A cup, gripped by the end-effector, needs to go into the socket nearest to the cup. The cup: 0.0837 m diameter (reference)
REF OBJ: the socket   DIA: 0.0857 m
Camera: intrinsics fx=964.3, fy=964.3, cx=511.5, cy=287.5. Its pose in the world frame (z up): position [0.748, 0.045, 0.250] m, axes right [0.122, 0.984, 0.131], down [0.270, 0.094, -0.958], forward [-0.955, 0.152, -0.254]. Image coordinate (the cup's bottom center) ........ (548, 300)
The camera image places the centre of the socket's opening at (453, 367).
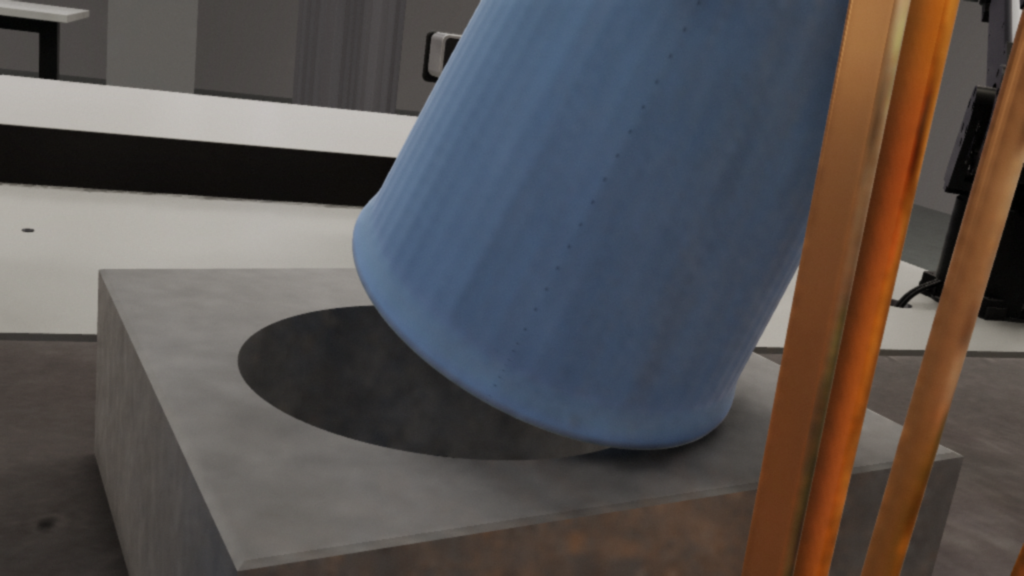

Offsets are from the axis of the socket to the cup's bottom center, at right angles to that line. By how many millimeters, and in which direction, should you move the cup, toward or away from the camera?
2.2 mm toward the camera
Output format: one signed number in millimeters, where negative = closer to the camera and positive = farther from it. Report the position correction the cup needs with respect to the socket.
-2.2
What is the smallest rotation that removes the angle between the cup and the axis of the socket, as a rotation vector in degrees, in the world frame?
[14, -18, 0]
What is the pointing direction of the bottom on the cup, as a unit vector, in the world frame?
[-0.31, -0.24, -0.92]
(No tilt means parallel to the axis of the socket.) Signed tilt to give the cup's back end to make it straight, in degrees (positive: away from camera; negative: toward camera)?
+16°
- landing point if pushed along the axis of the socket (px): (537, 375)
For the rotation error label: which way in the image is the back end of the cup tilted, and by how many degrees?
Right, 16°
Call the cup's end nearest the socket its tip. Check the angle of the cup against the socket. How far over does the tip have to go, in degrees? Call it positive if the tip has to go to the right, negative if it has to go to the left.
+16°
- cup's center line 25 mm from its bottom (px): (602, 199)
